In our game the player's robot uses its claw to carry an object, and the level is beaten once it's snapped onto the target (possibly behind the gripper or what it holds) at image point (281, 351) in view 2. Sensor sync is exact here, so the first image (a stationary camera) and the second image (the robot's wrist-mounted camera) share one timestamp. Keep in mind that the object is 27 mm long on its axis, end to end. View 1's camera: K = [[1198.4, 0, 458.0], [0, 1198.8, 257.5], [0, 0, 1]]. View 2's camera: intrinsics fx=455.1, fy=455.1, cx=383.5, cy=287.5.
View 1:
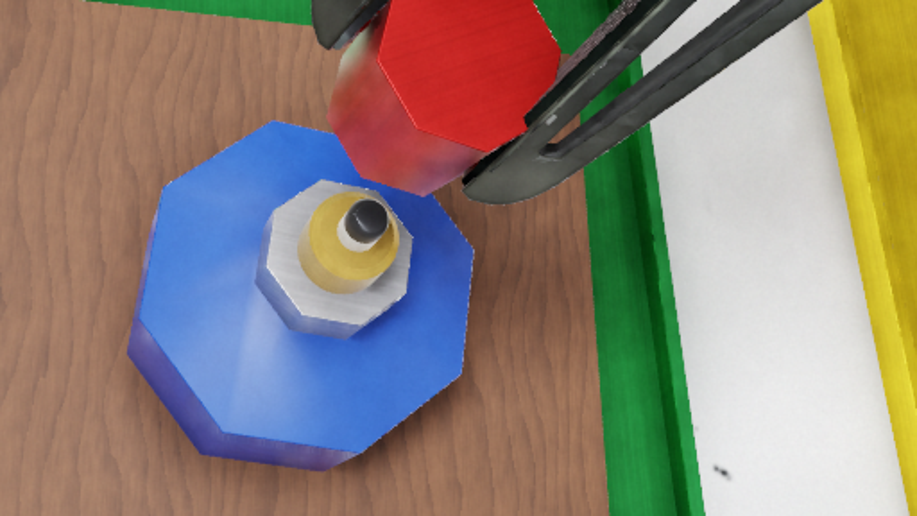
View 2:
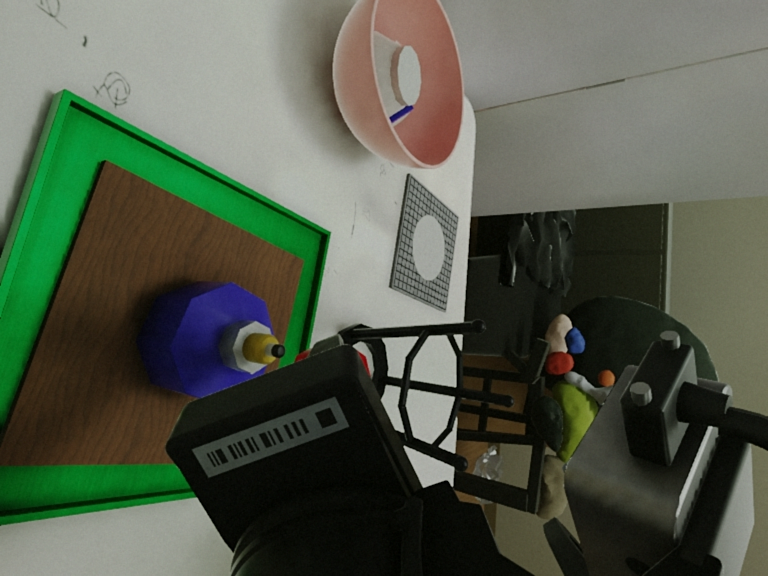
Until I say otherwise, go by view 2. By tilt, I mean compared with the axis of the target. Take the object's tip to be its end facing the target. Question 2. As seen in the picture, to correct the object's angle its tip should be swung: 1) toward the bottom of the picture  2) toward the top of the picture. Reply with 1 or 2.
2

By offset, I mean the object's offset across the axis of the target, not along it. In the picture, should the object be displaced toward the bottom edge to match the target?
No

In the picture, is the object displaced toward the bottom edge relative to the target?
Yes

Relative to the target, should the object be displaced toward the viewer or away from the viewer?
Away from the viewer

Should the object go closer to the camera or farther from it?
Farther
